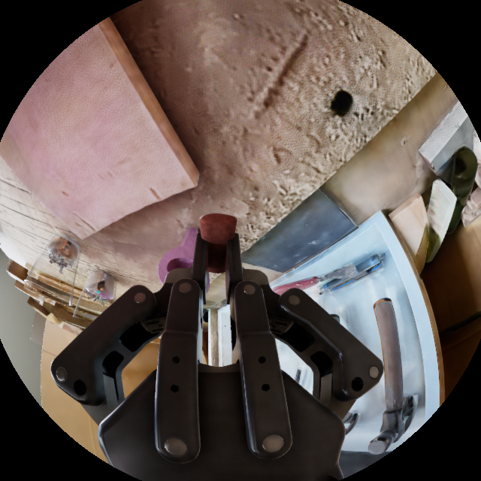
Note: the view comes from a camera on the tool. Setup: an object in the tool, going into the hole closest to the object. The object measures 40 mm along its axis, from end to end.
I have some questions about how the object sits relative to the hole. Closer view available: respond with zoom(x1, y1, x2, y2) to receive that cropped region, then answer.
zoom(170, 180, 320, 330)
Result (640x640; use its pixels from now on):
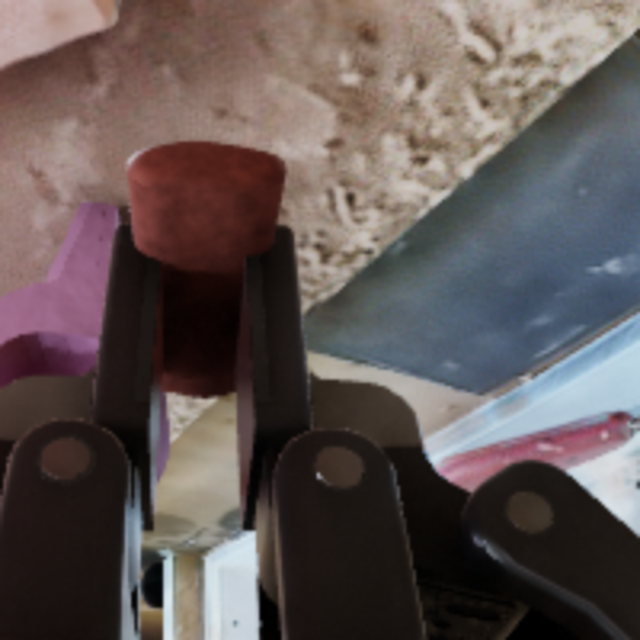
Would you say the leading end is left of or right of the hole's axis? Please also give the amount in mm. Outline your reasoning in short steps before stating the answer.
Leading end at (198, 372), hole at (52, 371)
Gap along the axis ≈ 9.1 mm
Pushed straight in, it lands at (199, 397)
Its miss has a component of 138.5 px right
Scale that way ≈ 5.81 px/mm
Offset = 138.5 / 5.81 = 23.8 mm
Answer: 23.8 mm right
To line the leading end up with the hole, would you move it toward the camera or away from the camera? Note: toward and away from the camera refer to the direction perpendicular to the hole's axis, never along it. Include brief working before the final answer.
Leading end at (198, 372), hole at (52, 371)
Gap along the axis ≈ 9.1 mm
Pushed straight in, it lands at (199, 397)
Its miss has a component of 54.6 px toward the camera
Scale that way ≈ 5.24 px/mm
Offset = 54.6 / 5.24 = 10.4 mm
Answer: away
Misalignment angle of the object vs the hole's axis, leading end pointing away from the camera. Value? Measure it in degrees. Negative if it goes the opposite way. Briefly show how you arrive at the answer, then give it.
If it were straight, the object would be seen about 28° from end-on
It's seen about 40° from end-on
Its rear end leans 40 - 28 = 12° away from the camera, so its leading end points toward the camera
Answer: -12
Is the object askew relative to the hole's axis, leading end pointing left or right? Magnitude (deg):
4° left
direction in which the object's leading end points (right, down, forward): [-0.12, 0.75, 0.65]
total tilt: 12°
